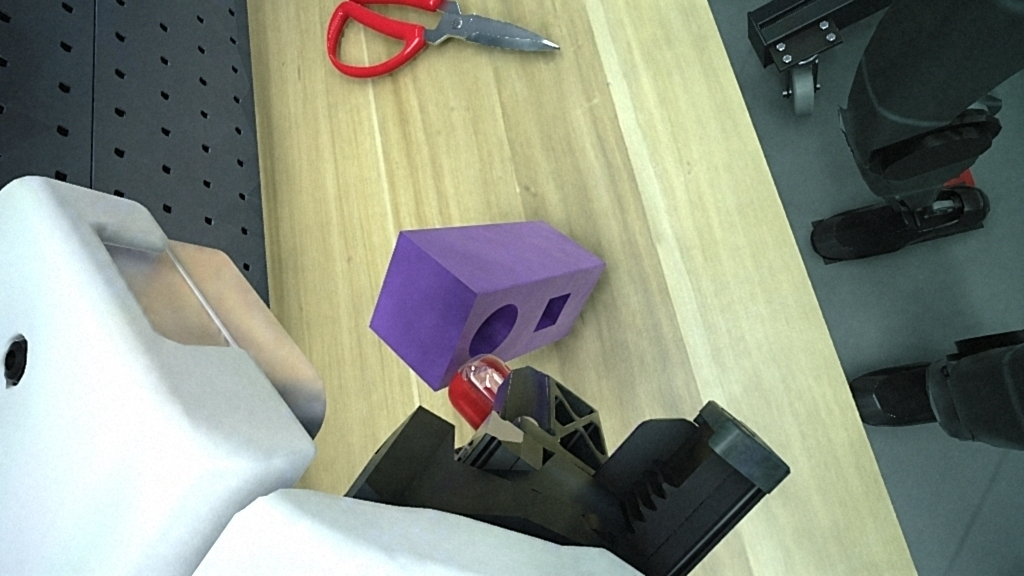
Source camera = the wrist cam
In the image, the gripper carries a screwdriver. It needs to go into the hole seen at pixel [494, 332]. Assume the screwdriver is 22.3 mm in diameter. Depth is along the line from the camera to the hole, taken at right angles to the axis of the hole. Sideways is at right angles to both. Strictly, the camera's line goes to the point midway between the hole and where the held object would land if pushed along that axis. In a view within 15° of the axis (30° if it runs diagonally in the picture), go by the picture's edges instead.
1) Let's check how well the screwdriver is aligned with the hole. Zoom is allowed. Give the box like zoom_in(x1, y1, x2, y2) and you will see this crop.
zoom_in(360, 290, 580, 510)
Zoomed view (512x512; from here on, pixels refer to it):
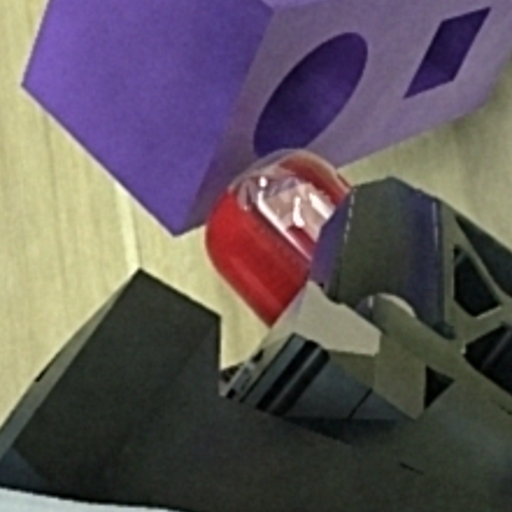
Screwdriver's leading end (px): (248, 191)
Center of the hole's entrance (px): (312, 98)
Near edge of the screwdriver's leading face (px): (227, 176)
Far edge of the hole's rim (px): (333, 120)
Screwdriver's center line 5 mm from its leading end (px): (270, 214)
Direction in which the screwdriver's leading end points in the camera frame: [-0.68, -0.60, 0.43]
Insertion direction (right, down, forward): [-0.71, -0.55, 0.43]
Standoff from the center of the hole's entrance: 0.0043 m
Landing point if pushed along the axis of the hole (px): (228, 172)

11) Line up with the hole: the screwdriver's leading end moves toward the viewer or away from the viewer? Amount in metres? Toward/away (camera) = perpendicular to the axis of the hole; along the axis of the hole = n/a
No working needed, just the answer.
Away, 0.0048 m
